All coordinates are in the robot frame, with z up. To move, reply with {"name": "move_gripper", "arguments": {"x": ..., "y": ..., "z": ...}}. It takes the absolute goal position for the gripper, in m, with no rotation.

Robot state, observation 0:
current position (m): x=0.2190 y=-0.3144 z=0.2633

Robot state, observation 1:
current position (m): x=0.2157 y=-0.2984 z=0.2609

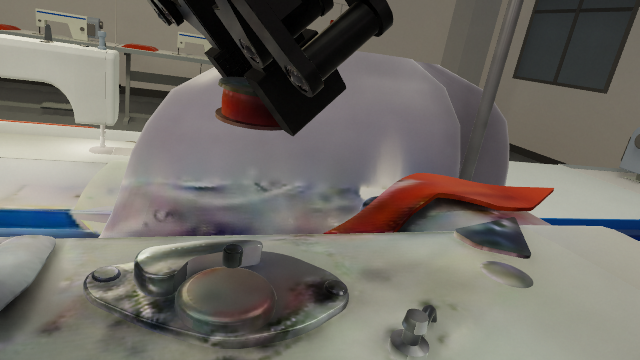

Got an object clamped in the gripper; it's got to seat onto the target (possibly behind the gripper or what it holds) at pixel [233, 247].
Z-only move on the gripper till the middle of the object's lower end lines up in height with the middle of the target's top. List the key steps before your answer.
Now at x=0.2157 y=-0.2984 z=0.2609
Move by x=0.0000 y=0.0000 z=-0.0349
x: 0.2157 + 0.0000 = 0.2157
y: -0.2984 + 0.0000 = -0.2984
z: 0.2609 - 0.0349 = 0.2260
Answer: {"name": "move_gripper", "arguments": {"x": 0.2157, "y": -0.2984, "z": 0.2260}}
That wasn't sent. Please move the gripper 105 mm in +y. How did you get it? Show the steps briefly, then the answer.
Now at x=0.2157 y=-0.2984 z=0.2609
Move by x=0.0000 y=0.1050 z=0.0000
x: 0.2157 + 0.0000 = 0.2157
y: -0.2984 + 0.1050 = -0.1934
z: 0.2609 + 0.0000 = 0.2609
Answer: {"name": "move_gripper", "arguments": {"x": 0.2157, "y": -0.1934, "z": 0.2609}}
